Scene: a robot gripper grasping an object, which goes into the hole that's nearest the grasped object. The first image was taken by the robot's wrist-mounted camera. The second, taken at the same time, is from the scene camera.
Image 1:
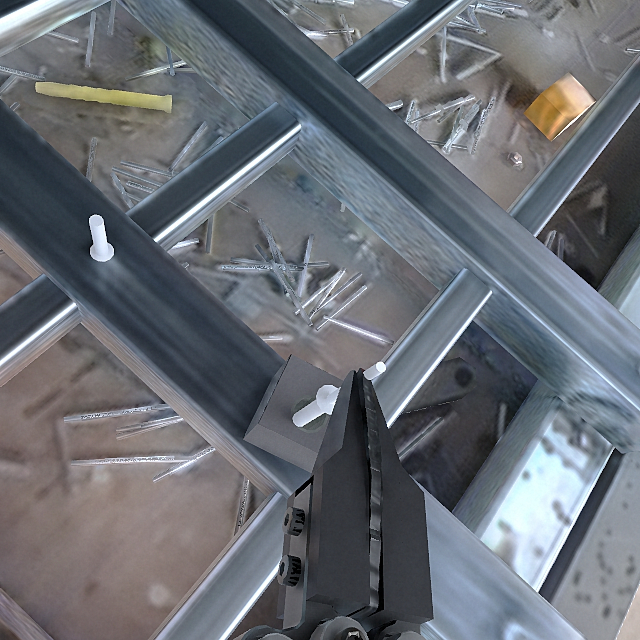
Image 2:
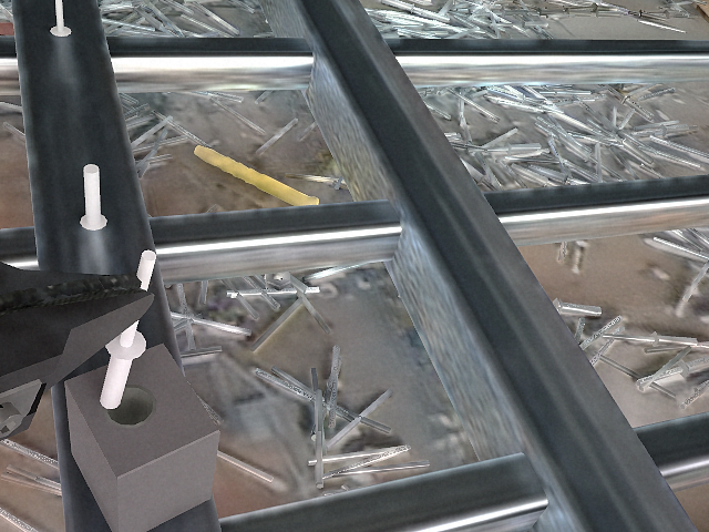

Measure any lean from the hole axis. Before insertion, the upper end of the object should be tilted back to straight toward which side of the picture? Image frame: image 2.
Left

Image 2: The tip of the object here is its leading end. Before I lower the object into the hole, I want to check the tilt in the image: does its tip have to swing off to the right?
Yes

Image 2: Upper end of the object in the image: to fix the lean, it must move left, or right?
left

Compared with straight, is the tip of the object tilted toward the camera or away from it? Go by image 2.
The tip is tilted 3° away from the camera.

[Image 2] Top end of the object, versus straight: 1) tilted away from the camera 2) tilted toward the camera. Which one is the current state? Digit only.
2

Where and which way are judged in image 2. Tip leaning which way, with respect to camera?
Away from the camera.

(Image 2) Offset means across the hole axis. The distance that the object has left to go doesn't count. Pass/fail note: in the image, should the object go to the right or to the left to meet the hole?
To the right
